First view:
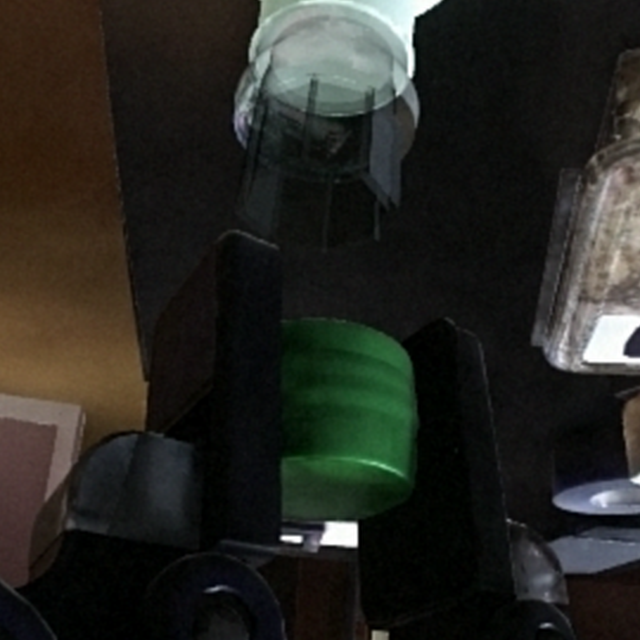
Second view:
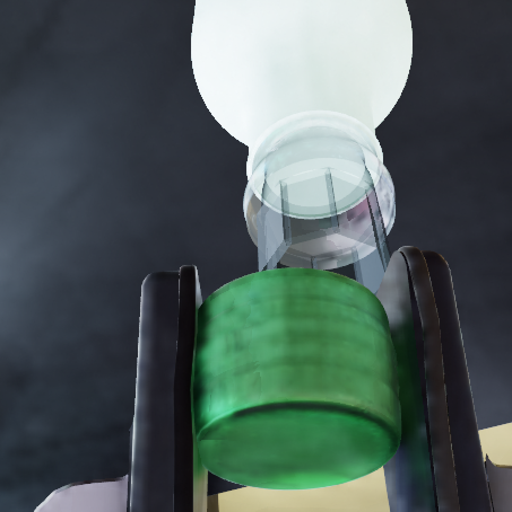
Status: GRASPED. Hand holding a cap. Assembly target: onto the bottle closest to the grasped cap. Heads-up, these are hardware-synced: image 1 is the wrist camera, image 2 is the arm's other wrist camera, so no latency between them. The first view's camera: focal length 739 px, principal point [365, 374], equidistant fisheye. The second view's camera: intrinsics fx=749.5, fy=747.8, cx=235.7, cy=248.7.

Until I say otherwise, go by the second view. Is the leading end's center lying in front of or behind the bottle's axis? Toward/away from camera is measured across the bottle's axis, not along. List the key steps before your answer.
The second view: leading end at [288, 324], bottle at [327, 277]
The first view: leading end at [314, 366], bottle at [315, 209]
Let g be the gap along the axis, d the offset away from the second view's camera, and s the offset to the right in the second view
s ≈ -6.1 mm
In the second view it looks 5.4 mm out along the axis: 0.72 g + 0.69 d + 0.03 s = 5.4
In the first view it looks 20.2 mm out along the axis: 0.82 g - 0.53 d - 0.22 s = 20.2
Solving: g = 16.9 mm, d = -9.5 mm
Answer: in front
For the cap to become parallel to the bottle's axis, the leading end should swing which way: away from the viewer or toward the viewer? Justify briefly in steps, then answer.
If it were straight, the cap would be seen about 49° from end-on
It's seen about 56° from end-on
Its rear end leans 56 - 49 = 7° away from the viewer, so its leading end points toward the viewer
Answer: away
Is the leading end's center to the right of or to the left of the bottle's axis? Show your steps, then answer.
Leading end at [288, 324], bottle at [327, 277]
Gap along the axis ≈ 16.8 mm
Pushed straight on, it lands at [282, 236]
Its miss has a component of 41.0 px to the left
Scale that way ≈ 6.69 px/mm
Offset = 41.0 / 6.69 = 6.1 mm
Answer: left
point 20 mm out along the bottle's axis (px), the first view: [300, 352]
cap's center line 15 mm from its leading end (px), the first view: [312, 476]
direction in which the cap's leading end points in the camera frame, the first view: [-0.01, -0.89, 0.47]
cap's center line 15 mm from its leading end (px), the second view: [294, 430]
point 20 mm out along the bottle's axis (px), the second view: [341, 384]
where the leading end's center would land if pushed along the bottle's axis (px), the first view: [324, 256]
